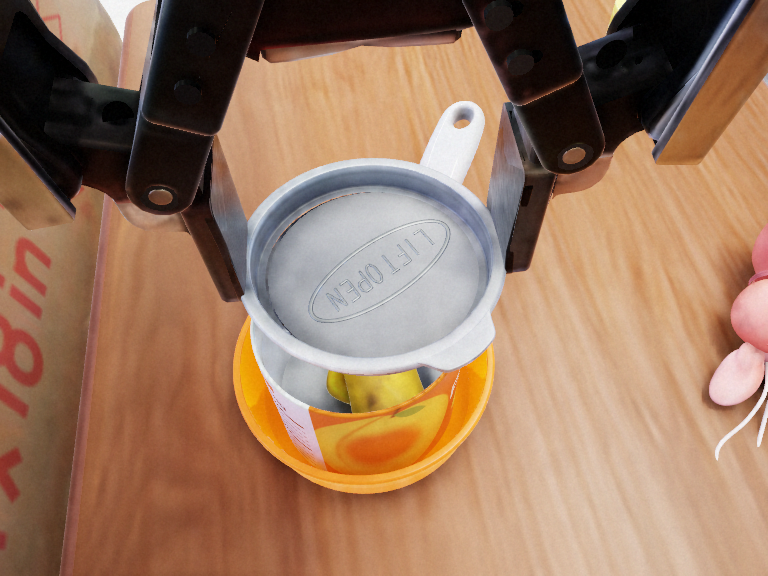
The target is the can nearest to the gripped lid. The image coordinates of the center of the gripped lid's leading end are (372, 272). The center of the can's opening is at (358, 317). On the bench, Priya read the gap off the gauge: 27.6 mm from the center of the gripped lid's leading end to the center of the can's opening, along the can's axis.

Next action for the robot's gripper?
Shift the gripped lid 5 mm to the left and 4 mm further from the camera. Then guide it straight in.
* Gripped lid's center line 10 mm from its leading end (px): (370, 248)
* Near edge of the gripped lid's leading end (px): (383, 377)
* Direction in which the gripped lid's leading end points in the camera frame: [0.03, 0.57, 0.82]
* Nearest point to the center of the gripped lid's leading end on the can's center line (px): (351, 261)
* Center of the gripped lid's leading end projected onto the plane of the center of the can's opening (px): (376, 327)
